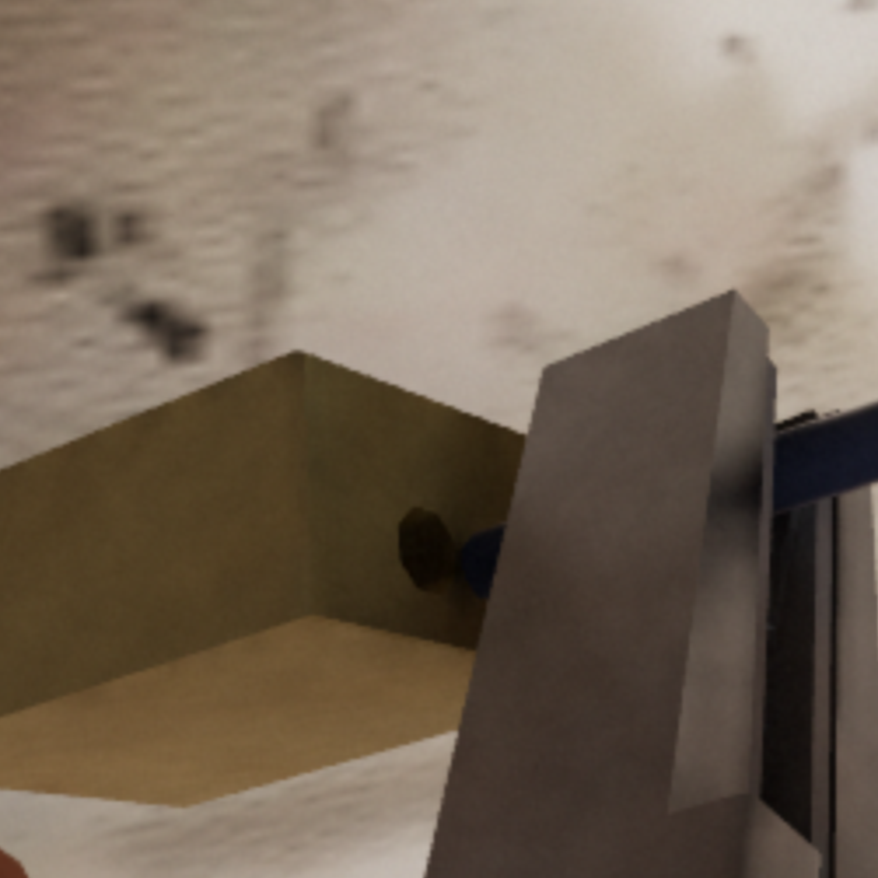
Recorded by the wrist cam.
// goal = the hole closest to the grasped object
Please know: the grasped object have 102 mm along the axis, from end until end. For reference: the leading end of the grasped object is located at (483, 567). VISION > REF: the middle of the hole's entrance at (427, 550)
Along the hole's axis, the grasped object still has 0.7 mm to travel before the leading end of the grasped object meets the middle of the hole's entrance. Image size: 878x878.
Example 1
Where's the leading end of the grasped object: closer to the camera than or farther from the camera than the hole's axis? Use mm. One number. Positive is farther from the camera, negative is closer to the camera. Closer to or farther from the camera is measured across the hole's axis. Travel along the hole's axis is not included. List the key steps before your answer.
Leading end at (483, 567), hole at (427, 550)
Gap along the axis ≈ 0.7 mm
Pushed straight in, it lands at (476, 569)
Its miss has a component of 41.2 px farther from the camera
Scale that way ≈ 8.46 px/mm
Offset = 41.2 / 8.46 = 4.9 mm
Answer: 4.9

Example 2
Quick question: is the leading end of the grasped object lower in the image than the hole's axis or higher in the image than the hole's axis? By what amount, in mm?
2.4 mm lower
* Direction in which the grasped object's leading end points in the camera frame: [-0.84, 0.34, 0.42]
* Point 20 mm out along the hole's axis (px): (663, 471)
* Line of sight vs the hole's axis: 53°
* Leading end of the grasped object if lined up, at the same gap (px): (435, 547)
